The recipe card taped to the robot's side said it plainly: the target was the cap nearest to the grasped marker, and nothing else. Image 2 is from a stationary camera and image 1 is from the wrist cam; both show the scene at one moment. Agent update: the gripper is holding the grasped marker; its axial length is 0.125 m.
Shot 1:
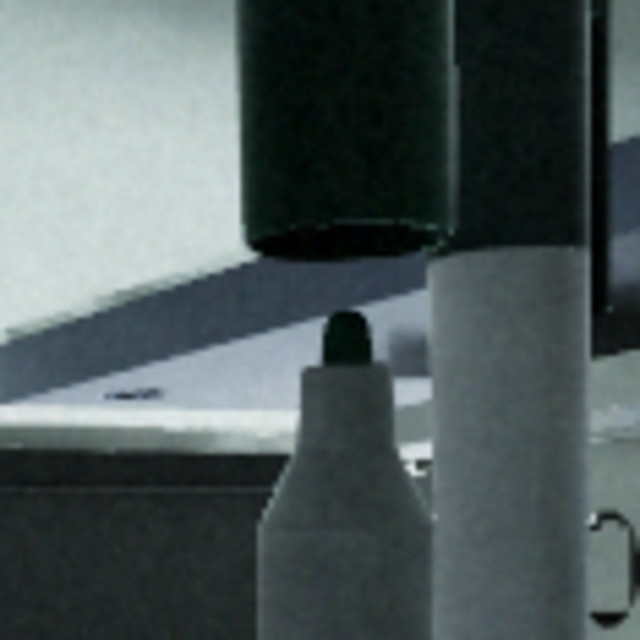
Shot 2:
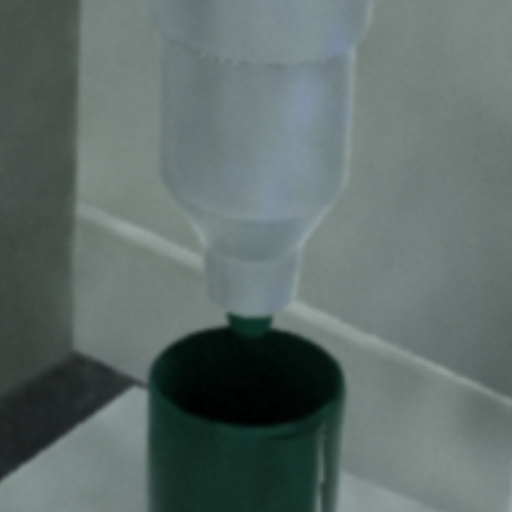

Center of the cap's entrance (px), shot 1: (348, 240)
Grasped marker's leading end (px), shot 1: (346, 310)
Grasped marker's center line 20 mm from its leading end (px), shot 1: (347, 579)
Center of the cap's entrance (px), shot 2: (249, 377)
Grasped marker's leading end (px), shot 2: (249, 332)
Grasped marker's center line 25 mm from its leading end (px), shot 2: (258, 70)
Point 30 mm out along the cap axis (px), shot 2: (273, 58)
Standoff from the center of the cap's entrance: 5 mm
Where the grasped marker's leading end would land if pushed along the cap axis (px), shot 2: (246, 380)
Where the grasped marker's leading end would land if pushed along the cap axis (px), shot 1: (344, 242)
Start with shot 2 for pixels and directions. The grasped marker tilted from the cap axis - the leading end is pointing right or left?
Right
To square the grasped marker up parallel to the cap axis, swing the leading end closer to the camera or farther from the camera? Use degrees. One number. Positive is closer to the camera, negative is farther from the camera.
3
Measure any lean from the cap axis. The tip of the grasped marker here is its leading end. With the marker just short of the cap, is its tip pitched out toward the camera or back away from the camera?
Back away from the camera
